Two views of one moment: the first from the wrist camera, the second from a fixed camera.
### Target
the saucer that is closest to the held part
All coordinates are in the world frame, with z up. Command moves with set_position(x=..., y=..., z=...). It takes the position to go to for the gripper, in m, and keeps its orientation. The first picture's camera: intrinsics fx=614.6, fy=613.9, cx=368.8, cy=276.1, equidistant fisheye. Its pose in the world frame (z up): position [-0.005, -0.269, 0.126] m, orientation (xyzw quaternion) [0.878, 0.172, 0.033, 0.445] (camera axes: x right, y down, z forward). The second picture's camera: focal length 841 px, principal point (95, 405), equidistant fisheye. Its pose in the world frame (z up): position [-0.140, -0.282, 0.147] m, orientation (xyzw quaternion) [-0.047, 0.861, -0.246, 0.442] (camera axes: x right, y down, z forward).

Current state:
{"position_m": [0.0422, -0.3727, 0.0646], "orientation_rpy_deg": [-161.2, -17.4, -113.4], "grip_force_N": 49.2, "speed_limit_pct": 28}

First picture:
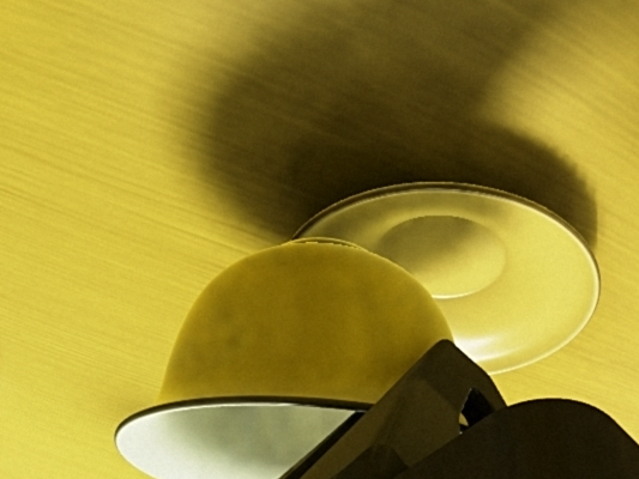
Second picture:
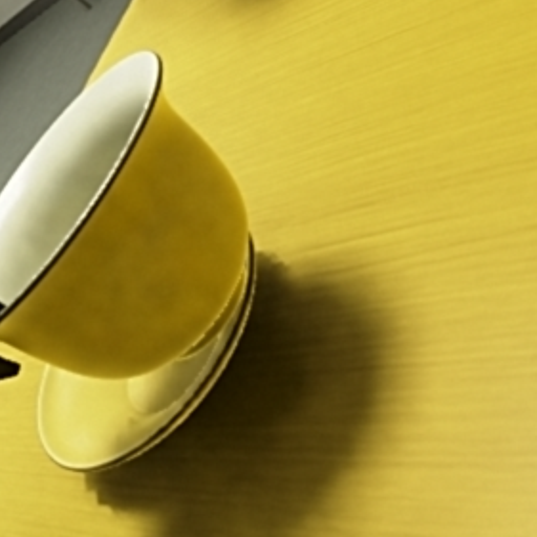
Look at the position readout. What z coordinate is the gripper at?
0.0646 m

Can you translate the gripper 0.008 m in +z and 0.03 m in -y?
set_position(x=0.0422, y=-0.4027, z=0.0726)
